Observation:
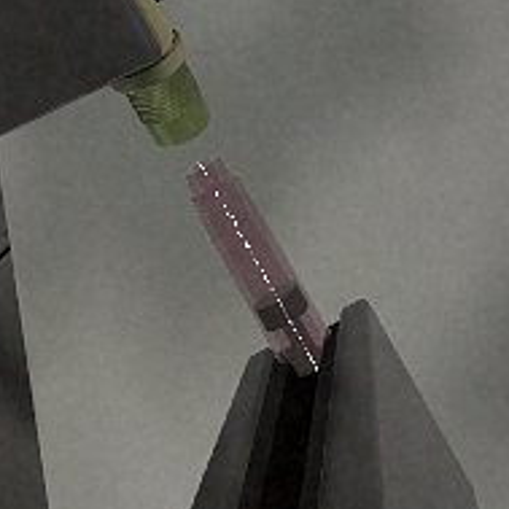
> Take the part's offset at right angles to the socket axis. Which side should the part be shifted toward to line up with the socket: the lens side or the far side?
the far side

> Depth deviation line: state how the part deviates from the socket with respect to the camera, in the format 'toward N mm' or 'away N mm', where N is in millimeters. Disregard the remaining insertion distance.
toward 5 mm

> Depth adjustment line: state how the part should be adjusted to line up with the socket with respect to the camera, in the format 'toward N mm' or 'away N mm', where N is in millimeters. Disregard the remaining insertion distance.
away 5 mm

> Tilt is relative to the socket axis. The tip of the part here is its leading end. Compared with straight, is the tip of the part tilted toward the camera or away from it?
The tip is tilted 20.1° away from the camera.

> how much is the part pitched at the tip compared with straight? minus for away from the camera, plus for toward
-20.1°

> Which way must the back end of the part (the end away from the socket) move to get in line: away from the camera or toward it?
Away from the camera
